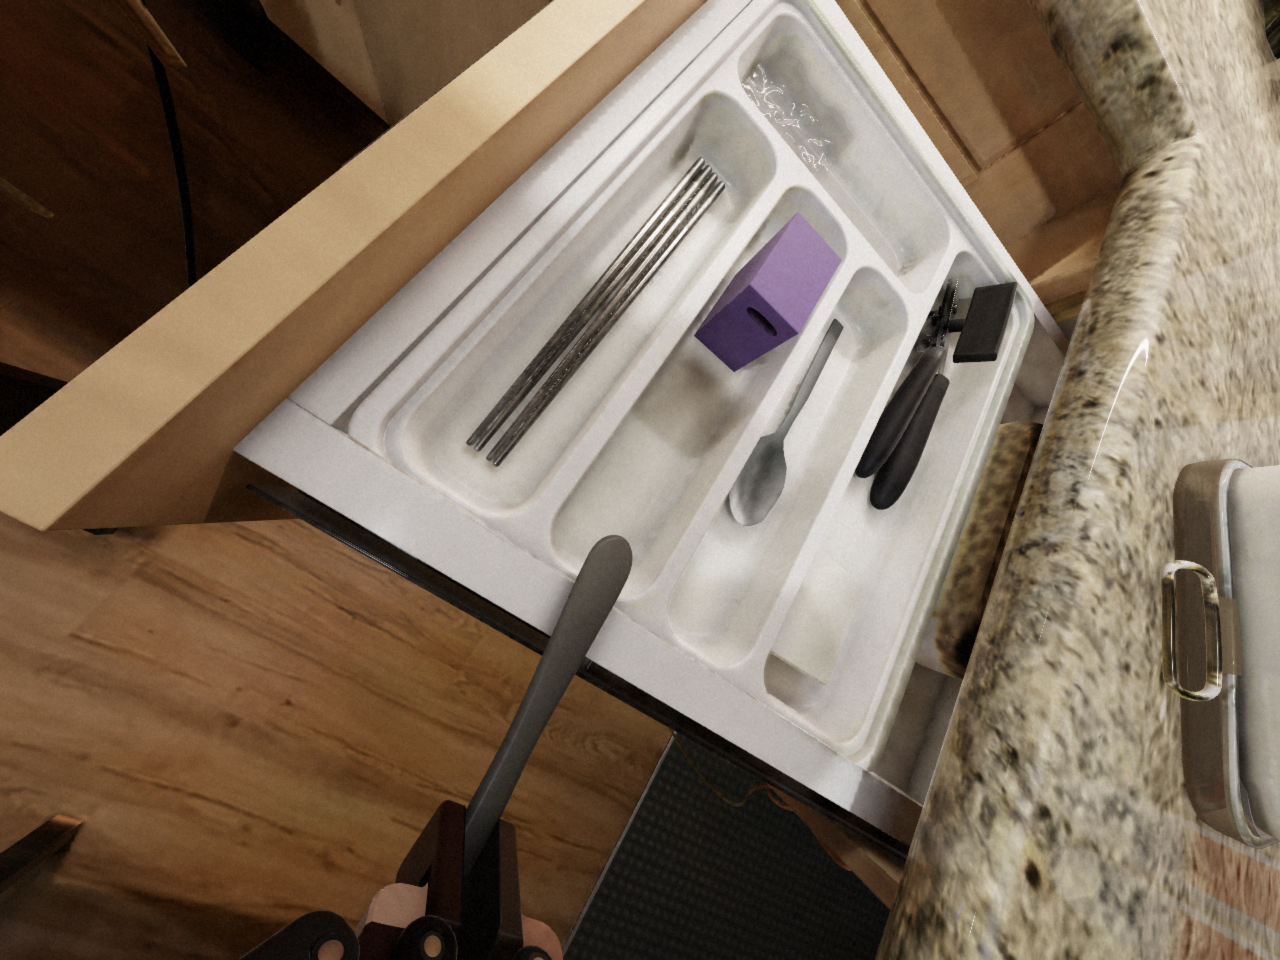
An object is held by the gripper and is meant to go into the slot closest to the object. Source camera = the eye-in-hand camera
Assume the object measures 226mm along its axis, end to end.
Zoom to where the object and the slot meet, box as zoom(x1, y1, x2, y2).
zoom(320, 200, 810, 690)
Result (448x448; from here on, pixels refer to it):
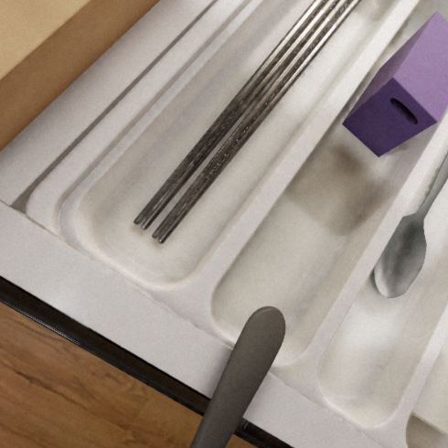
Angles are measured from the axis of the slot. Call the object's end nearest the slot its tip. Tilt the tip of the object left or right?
Right
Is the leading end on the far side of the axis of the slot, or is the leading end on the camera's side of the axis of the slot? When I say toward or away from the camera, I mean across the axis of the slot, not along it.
far side
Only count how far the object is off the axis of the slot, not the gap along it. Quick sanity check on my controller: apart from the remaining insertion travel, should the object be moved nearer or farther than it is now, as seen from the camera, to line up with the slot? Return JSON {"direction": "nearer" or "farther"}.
{"direction": "nearer"}
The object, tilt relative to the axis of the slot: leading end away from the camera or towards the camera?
away
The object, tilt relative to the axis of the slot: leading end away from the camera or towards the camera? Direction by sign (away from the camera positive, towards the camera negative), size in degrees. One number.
12
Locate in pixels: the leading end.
[277, 308]
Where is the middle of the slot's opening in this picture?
[404, 111]
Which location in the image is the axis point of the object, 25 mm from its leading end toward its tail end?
[251, 357]
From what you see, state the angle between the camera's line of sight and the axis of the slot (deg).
47
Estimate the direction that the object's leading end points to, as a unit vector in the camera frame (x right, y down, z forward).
[0.42, -0.78, 0.46]
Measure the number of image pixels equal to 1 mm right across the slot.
1.8
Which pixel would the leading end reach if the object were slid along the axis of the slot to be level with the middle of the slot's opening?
[399, 114]
